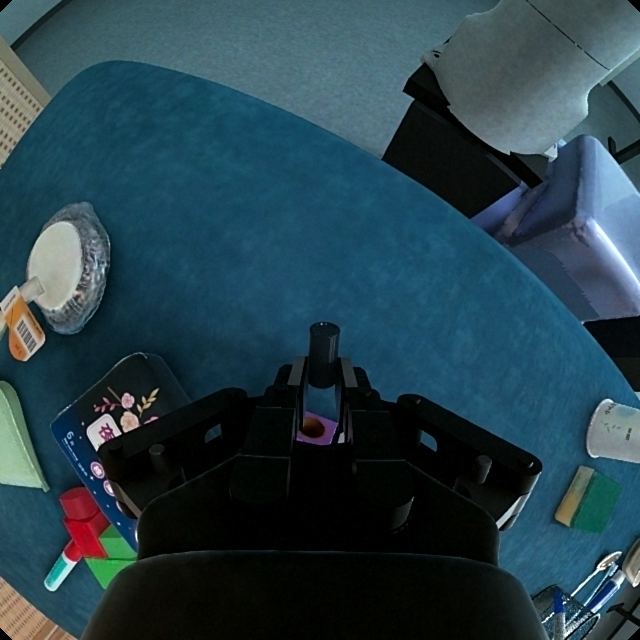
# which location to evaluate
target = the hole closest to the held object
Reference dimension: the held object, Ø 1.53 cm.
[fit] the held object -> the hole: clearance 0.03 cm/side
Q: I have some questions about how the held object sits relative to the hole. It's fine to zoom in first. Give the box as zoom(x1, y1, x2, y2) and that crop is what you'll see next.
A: zoom(230, 280, 420, 470)
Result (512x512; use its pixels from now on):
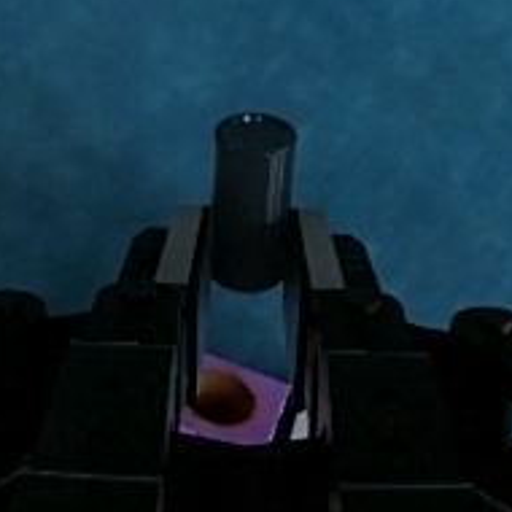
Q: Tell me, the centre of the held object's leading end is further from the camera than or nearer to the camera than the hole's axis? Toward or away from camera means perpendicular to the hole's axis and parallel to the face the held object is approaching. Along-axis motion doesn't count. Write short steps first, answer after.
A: Leading end at (246, 269), hole at (220, 398)
Gap along the axis ≈ 34.6 mm
Pushed straight in, it lands at (208, 387)
Its miss has a component of 6.5 px further from the camera
Scale that way ≈ 3.11 px/mm
Offset = 6.5 / 3.11 = 2.1 mm
Answer: further
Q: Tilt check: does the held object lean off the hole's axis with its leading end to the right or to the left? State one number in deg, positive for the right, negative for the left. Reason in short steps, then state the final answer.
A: Leading end at (246, 269)
30 mm back along its center line: (255, 137)
If it were straight, that would be at (287, 140)
The difference has a component of 31.1 px to the left
At about 5.55 px/mm, that's 31.1 / 5.55 = 5.6 mm
Its rear end leans asin(5.6 / 30) = 11° that way, so its leading end points to the right
Answer: 11
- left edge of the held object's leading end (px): (209, 262)
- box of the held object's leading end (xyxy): [207, 246, 285, 294]
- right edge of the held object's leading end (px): (284, 275)
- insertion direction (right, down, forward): [-0.25, 0.87, 0.42]
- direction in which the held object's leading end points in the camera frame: [-0.05, 0.89, 0.45]
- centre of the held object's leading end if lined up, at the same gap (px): (261, 280)
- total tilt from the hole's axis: 11 degrees
